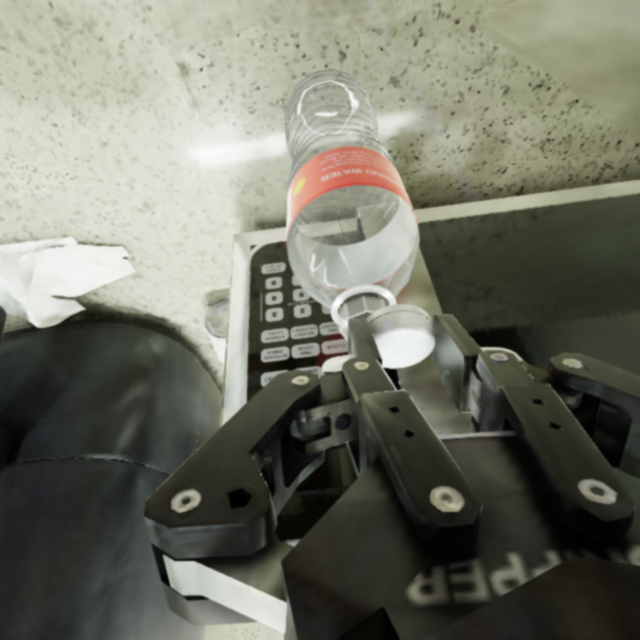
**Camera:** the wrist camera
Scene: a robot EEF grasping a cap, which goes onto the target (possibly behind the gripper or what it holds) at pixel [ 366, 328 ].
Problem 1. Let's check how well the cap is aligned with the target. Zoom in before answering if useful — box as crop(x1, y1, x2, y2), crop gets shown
crop(320, 220, 520, 420)
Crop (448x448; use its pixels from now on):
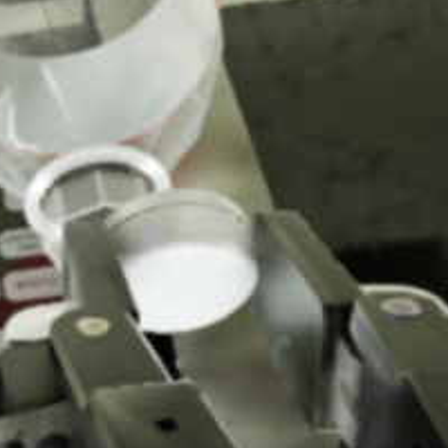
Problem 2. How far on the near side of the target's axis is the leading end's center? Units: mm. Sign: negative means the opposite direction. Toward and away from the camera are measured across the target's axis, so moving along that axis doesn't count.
3.1
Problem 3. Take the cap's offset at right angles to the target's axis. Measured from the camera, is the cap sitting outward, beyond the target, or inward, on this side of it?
Inward
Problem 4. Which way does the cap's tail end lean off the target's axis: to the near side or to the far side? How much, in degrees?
Near side, 1°
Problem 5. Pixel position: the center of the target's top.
(104, 241)
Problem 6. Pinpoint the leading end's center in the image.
(169, 238)
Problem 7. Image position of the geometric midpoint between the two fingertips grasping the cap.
(175, 268)
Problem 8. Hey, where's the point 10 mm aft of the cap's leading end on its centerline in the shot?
(179, 283)
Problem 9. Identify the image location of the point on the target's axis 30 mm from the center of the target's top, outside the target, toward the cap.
(131, 381)
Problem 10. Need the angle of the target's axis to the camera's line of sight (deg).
53°
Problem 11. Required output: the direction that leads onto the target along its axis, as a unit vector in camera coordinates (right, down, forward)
[-0.08, -0.77, 0.63]
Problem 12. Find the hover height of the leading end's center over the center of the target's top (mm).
4.7 mm
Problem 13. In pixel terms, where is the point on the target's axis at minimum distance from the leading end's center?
(107, 262)
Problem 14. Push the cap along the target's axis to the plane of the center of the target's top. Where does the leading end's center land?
(164, 218)
